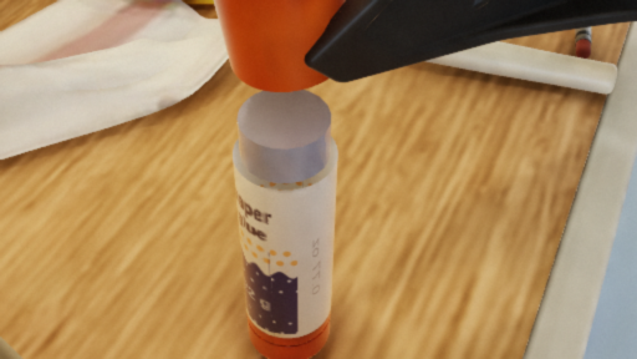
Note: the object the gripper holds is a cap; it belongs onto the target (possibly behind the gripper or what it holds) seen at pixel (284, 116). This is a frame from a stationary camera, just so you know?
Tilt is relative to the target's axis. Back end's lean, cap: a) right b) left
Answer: b
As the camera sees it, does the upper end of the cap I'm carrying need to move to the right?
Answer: Yes
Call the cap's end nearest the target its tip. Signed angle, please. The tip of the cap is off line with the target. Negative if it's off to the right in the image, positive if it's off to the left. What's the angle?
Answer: -8°
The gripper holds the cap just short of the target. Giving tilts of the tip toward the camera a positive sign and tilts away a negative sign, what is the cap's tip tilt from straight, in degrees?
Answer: -3°
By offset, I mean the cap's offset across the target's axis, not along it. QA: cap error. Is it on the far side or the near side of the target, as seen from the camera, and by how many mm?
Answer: Far side, 0.9 mm
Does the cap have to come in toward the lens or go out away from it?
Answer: in
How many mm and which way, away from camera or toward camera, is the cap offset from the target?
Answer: 0.9 mm away from the camera.
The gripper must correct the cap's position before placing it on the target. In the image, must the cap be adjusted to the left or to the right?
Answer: To the left
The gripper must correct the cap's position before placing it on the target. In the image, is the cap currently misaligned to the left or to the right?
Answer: To the right
